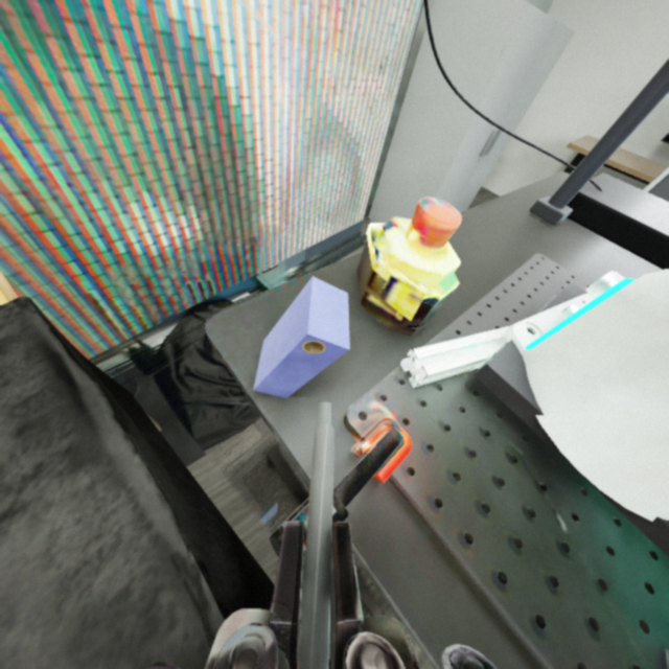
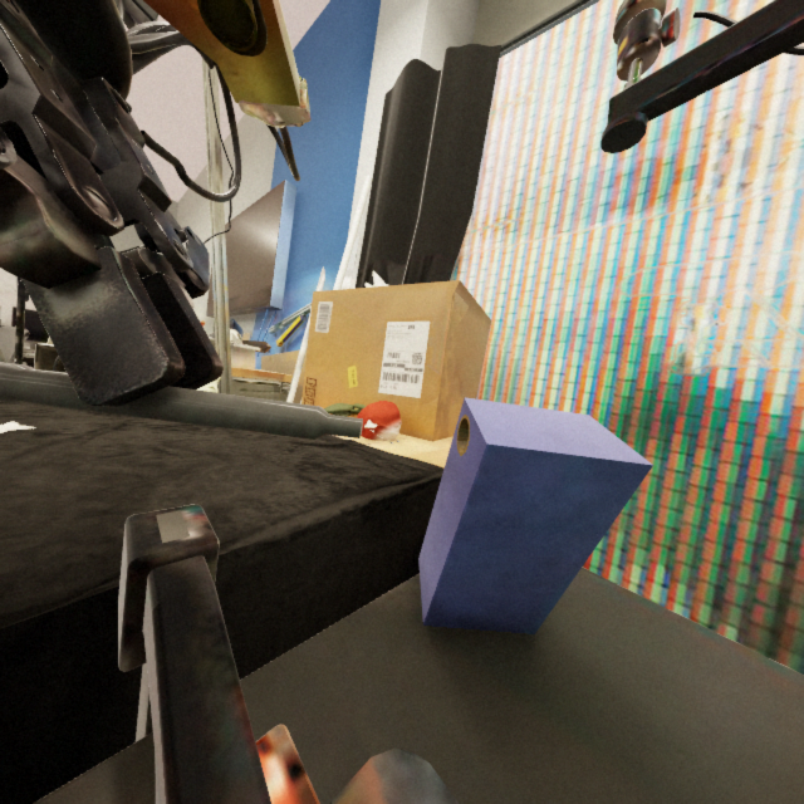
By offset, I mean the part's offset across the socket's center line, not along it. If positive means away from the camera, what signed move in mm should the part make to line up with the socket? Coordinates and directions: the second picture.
+7.9 mm
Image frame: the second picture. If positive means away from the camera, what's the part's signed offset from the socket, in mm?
-7.9 mm
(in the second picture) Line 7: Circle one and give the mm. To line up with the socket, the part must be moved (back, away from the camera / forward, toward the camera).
Back, away from the camera, 7.9 mm
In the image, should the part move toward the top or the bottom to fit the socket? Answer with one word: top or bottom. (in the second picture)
top
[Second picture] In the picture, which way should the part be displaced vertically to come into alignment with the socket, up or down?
Up
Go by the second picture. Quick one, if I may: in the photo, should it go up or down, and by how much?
Up, 2.1 mm
